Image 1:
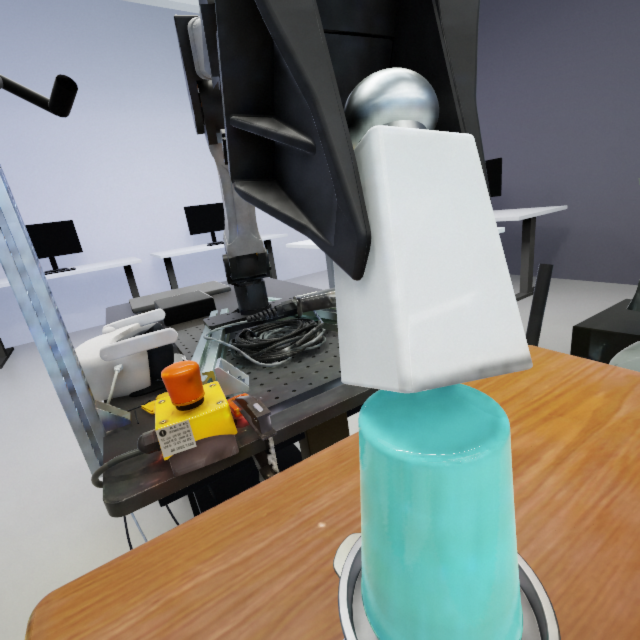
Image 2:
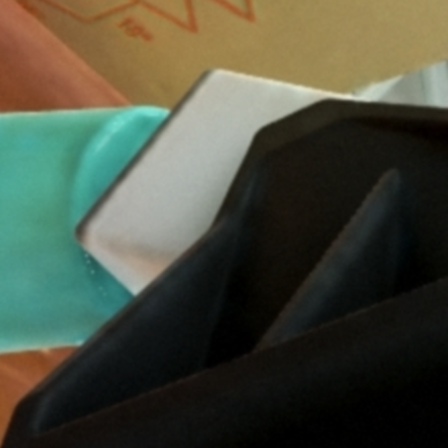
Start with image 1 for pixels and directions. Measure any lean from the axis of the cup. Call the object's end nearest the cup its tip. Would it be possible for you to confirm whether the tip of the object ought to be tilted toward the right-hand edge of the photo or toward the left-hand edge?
It ought to be tilted toward the left-hand edge.
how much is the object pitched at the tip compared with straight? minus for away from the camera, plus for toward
+21°
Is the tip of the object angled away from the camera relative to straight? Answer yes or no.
no
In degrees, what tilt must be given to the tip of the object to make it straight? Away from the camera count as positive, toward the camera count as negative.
+21°
